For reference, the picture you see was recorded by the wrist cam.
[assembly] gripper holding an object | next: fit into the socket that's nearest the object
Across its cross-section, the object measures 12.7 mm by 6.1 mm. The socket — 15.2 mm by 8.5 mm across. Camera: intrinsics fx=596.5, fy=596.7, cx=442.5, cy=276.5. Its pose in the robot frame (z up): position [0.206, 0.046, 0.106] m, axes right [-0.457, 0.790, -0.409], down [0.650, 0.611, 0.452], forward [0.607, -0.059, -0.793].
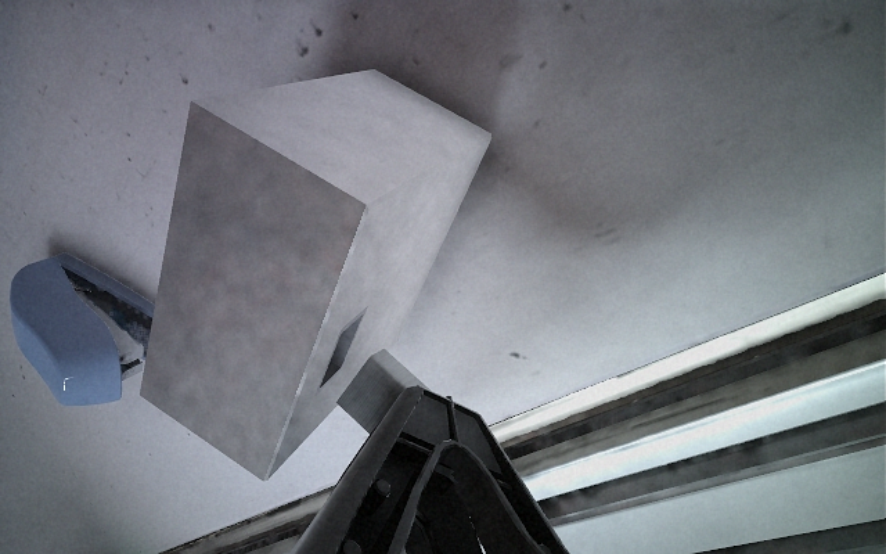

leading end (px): (359, 375)
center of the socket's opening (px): (341, 351)
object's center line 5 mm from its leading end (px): (378, 393)
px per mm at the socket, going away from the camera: 1.1
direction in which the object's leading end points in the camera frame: [-0.75, -0.64, 0.19]
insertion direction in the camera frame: [-0.85, -0.51, 0.15]
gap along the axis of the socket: 0.6 cm
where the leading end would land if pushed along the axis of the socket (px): (335, 360)
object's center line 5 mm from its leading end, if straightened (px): (381, 389)

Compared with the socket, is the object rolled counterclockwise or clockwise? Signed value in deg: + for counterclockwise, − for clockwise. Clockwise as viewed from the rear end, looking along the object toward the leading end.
-14.6

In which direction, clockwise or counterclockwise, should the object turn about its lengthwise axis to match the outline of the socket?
counterclockwise

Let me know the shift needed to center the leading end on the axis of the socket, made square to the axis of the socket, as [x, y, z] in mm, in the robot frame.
[-1.1, -0.2, -1.6]

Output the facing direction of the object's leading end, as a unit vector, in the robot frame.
[0.04, -0.99, -0.13]

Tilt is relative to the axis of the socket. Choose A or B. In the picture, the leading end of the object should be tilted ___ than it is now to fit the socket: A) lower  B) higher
A

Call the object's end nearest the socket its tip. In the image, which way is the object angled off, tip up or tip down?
Tip up

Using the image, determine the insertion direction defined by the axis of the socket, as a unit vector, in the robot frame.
[0.15, -0.99, 0.00]

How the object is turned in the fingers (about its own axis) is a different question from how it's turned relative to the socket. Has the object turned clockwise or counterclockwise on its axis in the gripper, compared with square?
clockwise

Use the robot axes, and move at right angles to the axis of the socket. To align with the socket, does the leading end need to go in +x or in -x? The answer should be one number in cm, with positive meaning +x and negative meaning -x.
-0.1
